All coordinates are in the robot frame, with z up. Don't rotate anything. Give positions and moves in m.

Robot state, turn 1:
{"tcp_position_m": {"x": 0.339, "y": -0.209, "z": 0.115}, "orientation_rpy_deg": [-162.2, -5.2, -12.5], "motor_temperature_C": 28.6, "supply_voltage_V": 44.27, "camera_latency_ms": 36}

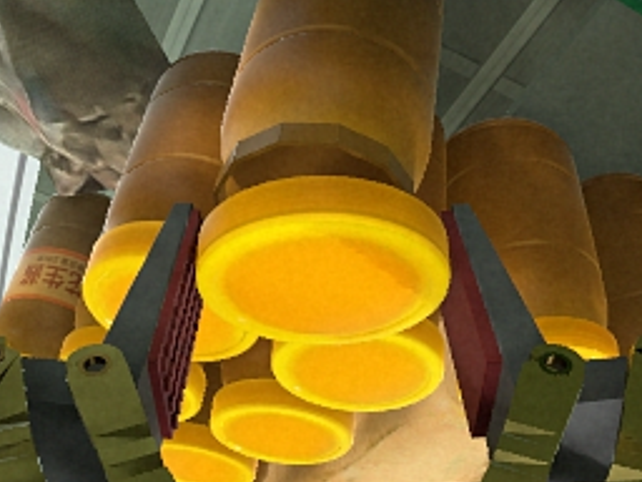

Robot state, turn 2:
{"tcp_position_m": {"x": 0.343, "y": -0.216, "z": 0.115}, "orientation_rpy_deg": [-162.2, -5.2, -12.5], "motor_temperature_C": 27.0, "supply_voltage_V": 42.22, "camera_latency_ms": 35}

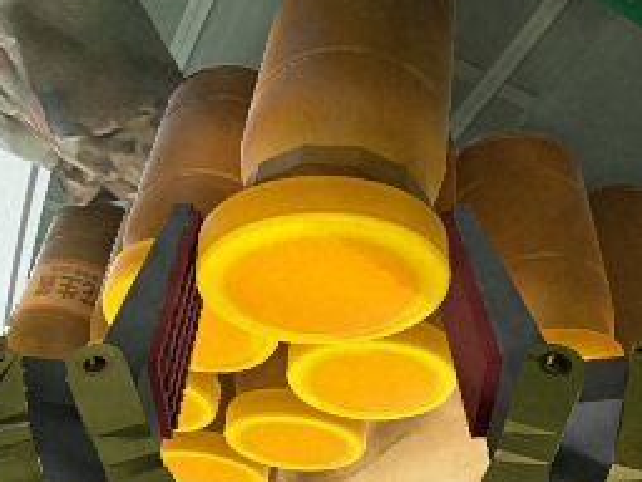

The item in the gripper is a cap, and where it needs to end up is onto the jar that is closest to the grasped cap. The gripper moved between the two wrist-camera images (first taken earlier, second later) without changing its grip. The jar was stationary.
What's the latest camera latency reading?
35 ms

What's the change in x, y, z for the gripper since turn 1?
{"x": 0.004, "y": -0.007, "z": 0.000}
